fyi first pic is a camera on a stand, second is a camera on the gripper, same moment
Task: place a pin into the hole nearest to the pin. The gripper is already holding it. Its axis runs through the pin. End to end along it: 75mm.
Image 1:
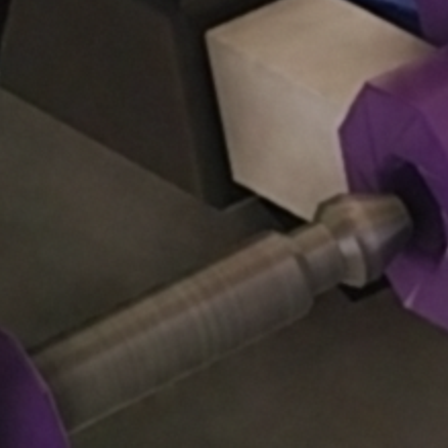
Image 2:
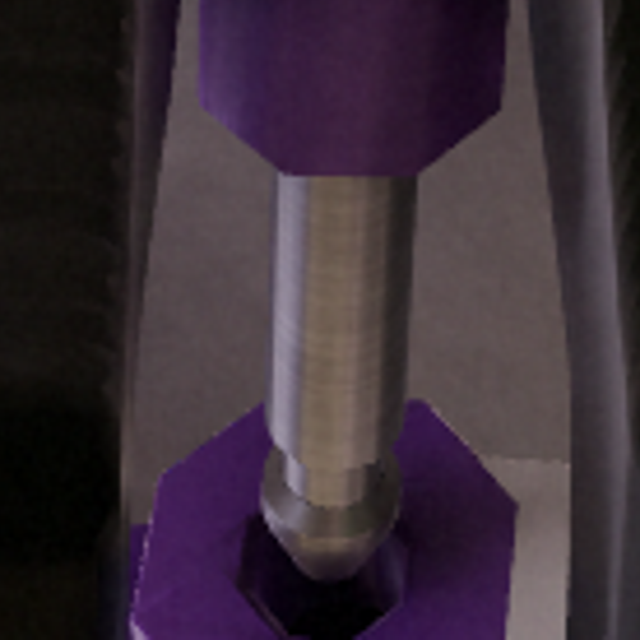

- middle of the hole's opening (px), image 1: [413, 210]
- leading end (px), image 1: [402, 213]
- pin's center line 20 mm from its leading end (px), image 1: [203, 313]
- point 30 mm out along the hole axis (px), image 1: [123, 351]
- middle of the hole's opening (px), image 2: [328, 562]
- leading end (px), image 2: [328, 552]
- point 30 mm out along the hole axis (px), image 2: [293, 210]
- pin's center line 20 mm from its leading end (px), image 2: [339, 306]
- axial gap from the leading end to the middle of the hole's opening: 1 mm
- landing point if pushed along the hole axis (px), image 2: [330, 564]
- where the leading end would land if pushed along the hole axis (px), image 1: [412, 208]

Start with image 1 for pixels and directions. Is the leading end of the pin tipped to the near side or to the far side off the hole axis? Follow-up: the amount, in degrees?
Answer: near side, 6.1°

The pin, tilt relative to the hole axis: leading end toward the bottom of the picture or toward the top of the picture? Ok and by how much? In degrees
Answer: up, 0.7°
